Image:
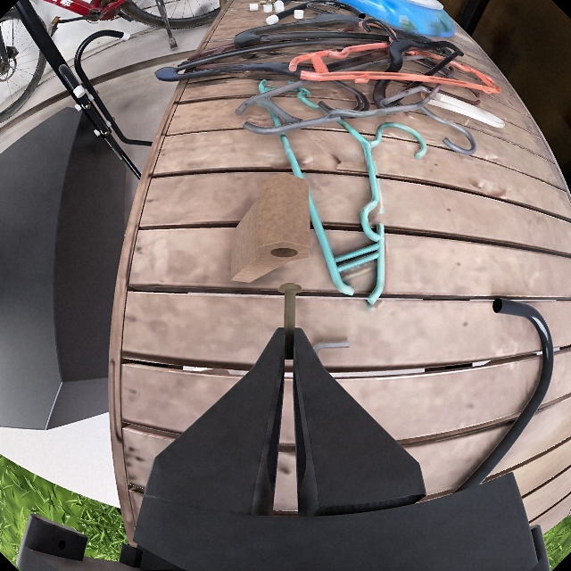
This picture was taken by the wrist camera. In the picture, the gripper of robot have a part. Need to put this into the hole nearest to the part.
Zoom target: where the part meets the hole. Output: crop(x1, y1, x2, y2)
crop(200, 200, 370, 370)
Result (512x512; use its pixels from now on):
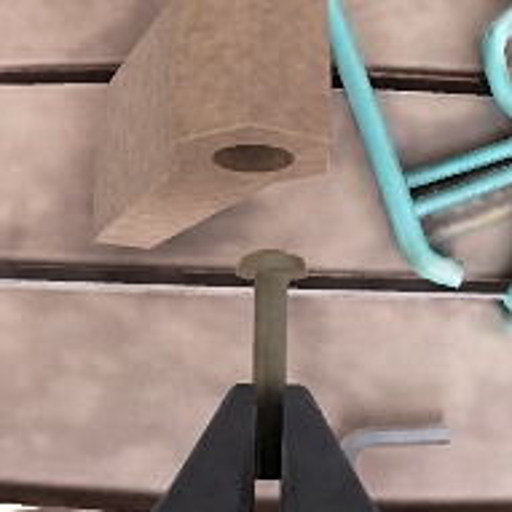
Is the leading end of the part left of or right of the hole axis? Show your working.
Leading end at x=271, y=253, hole at x=252, y=159
Gap along the axis ≈ 15.0 mm
Pushed straight in, it lands at x=272, y=151
Its miss has a component of 19.4 px right
Scale that way ≈ 6.86 px/mm
Offset = 19.4 / 6.86 = 2.8 mm
Answer: Right
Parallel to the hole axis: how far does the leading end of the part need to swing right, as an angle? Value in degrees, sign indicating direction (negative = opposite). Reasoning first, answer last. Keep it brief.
Leading end at x=271, y=253
30 mm back along its center line: x=267, y=471
If it were straight, that would be at x=270, y=471
The difference has a component of 2.4 px left
At about 7.47 px/mm, that's 2.4 / 7.47 = 0.3 mm
Its rear end leans asin(0.3 / 30) = 1° that way, so its leading end points right
Answer: -1
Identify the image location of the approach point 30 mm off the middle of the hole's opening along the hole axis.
x=250, y=363
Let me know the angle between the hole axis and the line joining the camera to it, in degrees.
70
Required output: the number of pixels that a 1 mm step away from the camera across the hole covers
2.3
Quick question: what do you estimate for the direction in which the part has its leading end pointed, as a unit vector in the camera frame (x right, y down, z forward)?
[0.02, -0.98, 0.21]
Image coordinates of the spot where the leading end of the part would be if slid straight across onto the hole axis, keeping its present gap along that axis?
x=251, y=258
